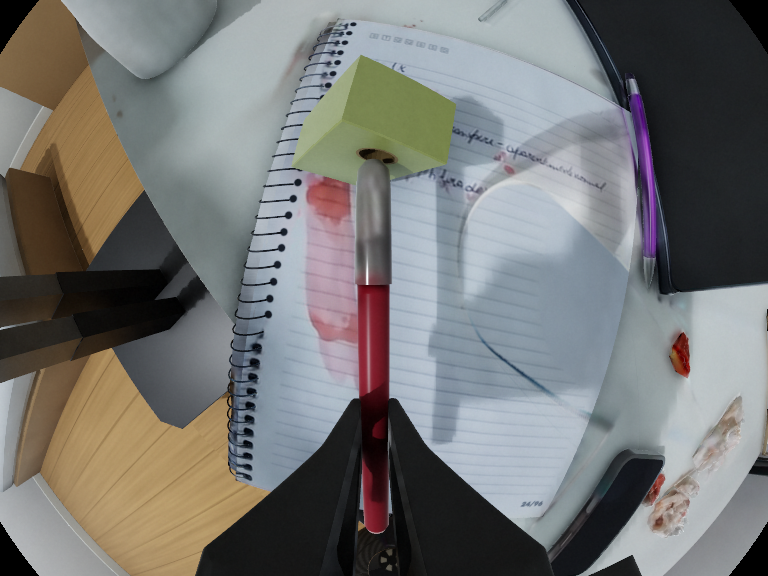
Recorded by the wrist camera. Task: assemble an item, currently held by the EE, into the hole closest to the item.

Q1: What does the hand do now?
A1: Swing the item's rear end 11° left, pivoting on its leading end. Move the item 0.8 mm right. Then slide it straight in.
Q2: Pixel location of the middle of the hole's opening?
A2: [376, 156]
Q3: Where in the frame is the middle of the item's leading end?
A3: [373, 160]
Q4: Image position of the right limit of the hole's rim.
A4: [395, 160]
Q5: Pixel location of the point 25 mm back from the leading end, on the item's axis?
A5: [373, 234]
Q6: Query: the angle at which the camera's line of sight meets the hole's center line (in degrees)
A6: 70
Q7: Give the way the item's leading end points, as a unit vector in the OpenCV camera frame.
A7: [0.00, -1.00, -0.07]
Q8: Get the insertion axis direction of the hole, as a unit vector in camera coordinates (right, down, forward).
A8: [0.19, -0.98, -0.06]
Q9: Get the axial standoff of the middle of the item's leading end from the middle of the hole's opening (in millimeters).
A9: 1.6
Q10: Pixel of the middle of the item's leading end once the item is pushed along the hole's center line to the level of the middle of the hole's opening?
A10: [374, 155]
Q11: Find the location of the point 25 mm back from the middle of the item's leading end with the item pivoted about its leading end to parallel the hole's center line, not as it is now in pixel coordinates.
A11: [358, 233]
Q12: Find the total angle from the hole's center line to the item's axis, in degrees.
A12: 11
